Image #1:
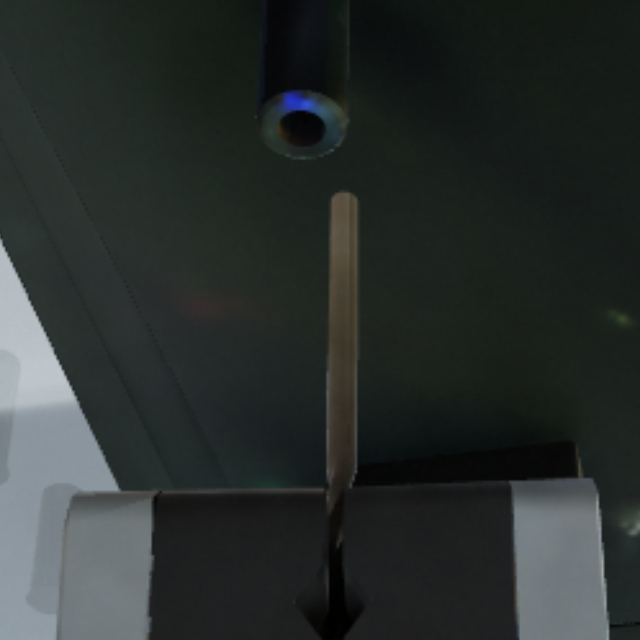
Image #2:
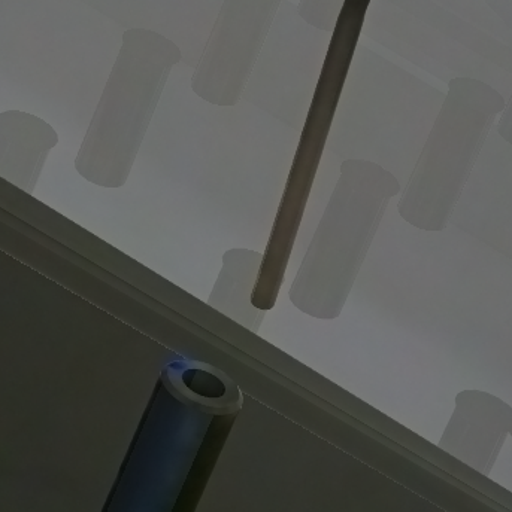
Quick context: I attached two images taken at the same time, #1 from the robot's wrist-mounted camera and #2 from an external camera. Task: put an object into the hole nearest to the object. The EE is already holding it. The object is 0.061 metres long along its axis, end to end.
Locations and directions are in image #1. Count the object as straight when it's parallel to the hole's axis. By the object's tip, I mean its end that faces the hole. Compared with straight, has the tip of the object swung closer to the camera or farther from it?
farther

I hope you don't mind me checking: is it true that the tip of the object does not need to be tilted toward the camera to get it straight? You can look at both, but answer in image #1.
No

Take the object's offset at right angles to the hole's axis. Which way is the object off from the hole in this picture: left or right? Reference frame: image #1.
right

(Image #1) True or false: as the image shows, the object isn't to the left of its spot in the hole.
True

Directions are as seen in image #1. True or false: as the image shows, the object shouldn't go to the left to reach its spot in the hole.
False
